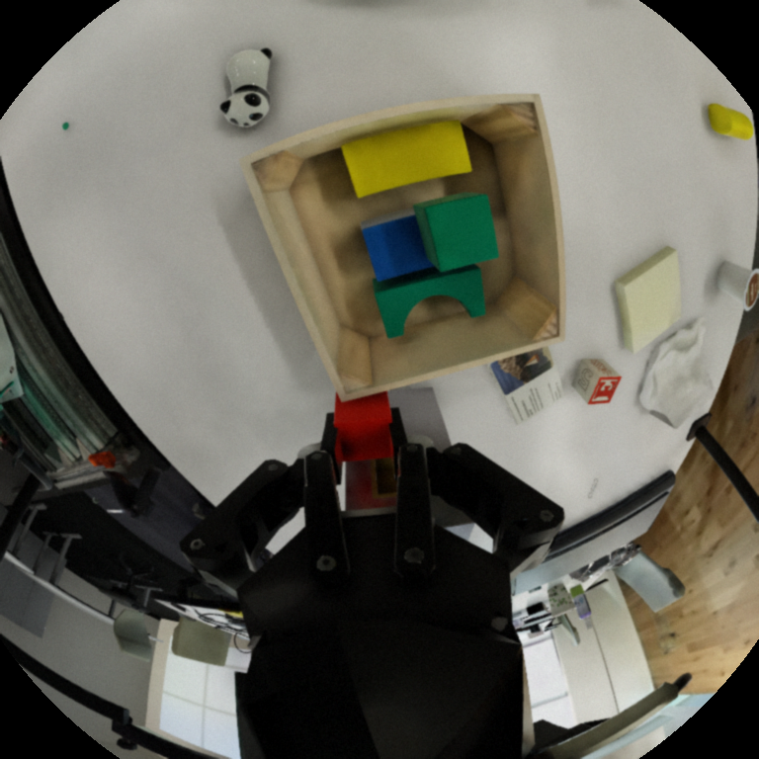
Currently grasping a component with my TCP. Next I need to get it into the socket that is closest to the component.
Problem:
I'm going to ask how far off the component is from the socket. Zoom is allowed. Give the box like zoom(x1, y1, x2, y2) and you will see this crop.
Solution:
zoom(300, 360, 490, 550)
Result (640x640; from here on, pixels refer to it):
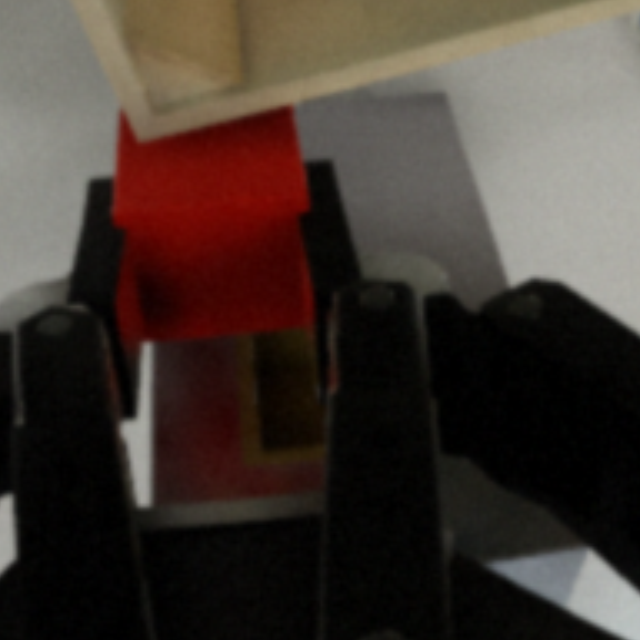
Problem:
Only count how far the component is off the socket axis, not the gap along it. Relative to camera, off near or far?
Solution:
Far
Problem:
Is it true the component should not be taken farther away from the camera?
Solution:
Yes
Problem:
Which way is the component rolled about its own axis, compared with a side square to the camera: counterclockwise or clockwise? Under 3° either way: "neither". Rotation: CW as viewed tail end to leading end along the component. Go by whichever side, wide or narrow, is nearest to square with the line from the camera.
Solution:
neither
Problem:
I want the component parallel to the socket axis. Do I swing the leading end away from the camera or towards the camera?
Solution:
away
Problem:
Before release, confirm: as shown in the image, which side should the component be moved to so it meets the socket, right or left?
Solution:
Right
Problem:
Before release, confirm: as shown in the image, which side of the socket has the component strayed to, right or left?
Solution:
Left
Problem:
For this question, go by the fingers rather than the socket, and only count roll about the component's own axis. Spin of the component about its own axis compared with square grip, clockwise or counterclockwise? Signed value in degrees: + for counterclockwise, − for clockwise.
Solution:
0.2
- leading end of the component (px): [221, 278]
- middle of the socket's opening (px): [339, 370]
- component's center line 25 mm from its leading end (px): [208, 163]
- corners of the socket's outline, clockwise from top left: [247, 311], [410, 296], [440, 432], [258, 451]
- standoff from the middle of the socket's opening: 13.9 mm
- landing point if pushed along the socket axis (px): [227, 329]
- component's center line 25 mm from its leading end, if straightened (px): [208, 171]
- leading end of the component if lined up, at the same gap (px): [339, 319]
